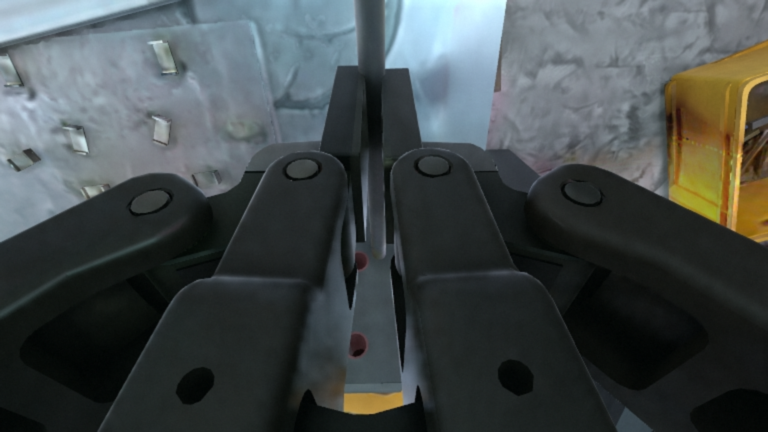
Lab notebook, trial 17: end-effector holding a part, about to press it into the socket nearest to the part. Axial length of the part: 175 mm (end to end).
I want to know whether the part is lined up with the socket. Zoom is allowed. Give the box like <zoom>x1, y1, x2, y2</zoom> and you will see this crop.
<zoom>320, 190, 420, 290</zoom>
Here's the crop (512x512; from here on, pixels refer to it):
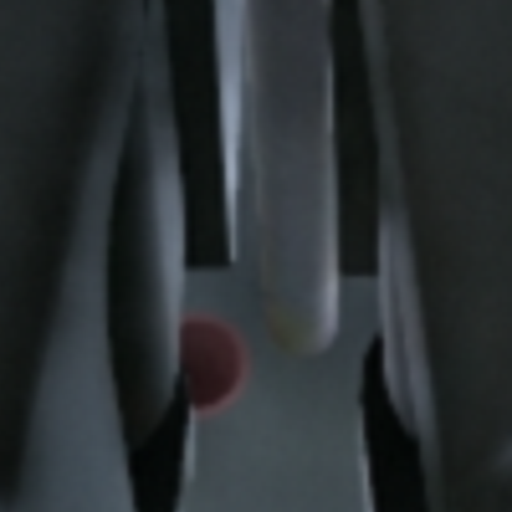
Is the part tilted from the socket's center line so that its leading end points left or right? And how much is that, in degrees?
left, 0.4 degrees
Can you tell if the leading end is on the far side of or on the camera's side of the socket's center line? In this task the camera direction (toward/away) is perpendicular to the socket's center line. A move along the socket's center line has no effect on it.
far side
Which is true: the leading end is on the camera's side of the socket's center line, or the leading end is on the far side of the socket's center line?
far side
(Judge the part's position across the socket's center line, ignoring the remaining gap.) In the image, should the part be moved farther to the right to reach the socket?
No
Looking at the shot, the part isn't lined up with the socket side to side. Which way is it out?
Right
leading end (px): (302, 327)
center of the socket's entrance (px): (193, 364)
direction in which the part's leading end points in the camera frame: [0.01, 0.56, 0.83]
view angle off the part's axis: 27.5 degrees
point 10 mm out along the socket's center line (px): (184, 310)
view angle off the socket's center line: 25.9 degrees
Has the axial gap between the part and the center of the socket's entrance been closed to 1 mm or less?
yes
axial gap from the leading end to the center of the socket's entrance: 1 mm
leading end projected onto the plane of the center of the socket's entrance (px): (302, 330)
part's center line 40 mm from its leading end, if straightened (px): (288, 59)
